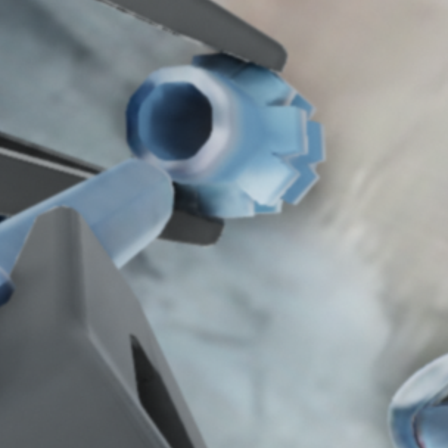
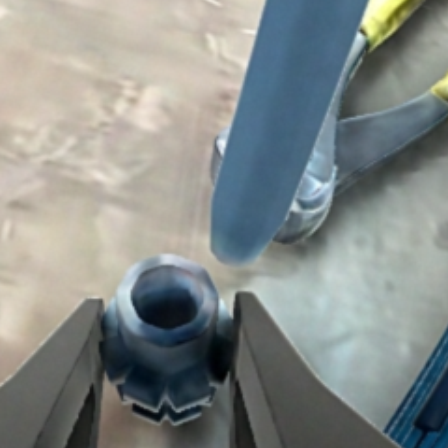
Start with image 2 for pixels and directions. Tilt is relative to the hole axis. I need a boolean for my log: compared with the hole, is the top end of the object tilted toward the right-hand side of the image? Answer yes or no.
yes
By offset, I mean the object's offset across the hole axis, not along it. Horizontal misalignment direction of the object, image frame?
right
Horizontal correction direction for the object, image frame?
left
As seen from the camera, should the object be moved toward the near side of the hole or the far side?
near
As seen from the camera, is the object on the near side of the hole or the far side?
far
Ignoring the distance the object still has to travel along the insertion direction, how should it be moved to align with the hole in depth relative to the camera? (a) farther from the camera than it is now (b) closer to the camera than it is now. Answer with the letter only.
b
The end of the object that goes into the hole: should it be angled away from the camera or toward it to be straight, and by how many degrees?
Away from the camera, 14°
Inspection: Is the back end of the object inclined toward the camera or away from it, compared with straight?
The back end is inclined 14° away from the camera.
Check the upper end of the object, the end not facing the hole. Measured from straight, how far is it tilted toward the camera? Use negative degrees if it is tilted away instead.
-14°
